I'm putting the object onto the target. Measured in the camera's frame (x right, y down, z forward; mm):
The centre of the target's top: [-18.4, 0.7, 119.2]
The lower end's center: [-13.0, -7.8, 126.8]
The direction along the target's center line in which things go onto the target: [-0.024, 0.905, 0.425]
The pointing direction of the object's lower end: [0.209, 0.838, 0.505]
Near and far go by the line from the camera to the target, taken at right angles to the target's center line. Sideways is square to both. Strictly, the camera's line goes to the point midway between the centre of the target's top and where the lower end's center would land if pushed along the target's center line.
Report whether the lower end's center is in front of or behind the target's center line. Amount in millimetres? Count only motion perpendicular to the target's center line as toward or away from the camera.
Behind, 9.7 mm
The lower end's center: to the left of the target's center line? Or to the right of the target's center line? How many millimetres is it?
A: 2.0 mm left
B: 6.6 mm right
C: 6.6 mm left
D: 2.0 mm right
B
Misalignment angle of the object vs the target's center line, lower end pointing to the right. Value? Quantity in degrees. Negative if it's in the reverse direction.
+14
